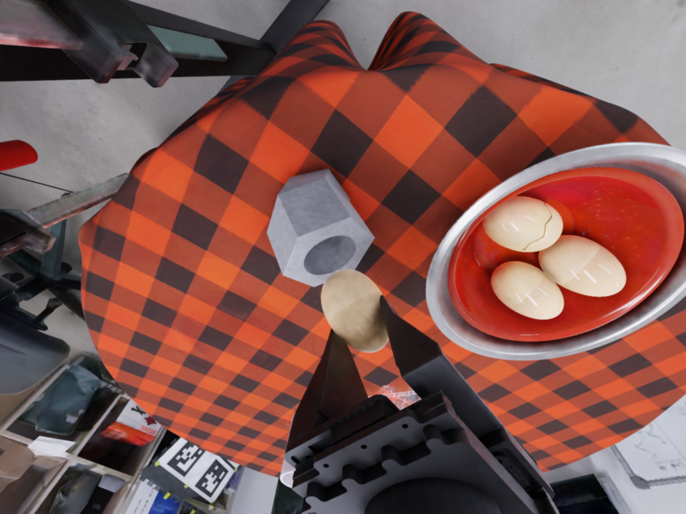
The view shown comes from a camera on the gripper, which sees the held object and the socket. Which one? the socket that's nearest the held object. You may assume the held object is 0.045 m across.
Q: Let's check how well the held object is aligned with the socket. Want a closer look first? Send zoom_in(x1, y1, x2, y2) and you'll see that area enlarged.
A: zoom_in(240, 190, 420, 370)
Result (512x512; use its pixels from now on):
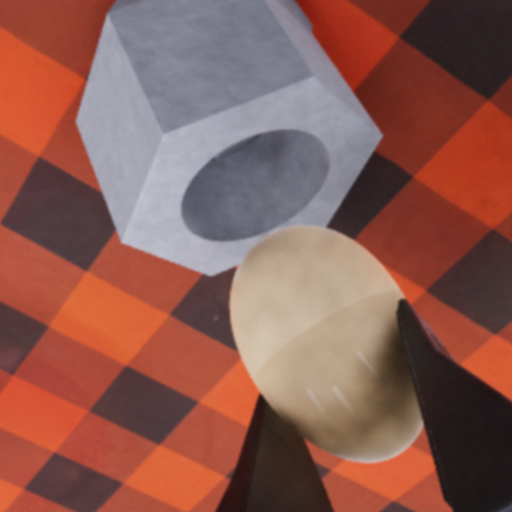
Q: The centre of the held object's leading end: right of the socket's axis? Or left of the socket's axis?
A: left
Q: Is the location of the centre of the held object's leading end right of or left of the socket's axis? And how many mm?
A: left, 4.1 mm
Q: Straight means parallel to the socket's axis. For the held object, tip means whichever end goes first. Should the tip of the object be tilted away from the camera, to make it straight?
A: Yes
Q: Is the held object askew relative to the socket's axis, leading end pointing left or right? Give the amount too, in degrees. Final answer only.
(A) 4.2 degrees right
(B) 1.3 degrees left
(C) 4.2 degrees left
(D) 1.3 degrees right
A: C
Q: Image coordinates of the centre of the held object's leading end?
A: [267, 239]
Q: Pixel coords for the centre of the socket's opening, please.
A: [257, 188]
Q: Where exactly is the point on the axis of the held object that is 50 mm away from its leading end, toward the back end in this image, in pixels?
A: [366, 398]
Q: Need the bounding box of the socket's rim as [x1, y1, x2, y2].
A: [180, 129, 329, 241]
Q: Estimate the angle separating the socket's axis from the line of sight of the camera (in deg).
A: 54.8 degrees
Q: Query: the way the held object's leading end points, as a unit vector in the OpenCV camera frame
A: [-0.51, -0.79, 0.34]
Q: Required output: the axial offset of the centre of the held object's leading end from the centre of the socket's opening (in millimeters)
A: 16.2 mm
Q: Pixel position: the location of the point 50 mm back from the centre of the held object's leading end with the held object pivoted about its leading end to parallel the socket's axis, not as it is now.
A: [349, 397]
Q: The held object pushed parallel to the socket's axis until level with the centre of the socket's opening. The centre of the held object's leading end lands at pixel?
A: [245, 196]
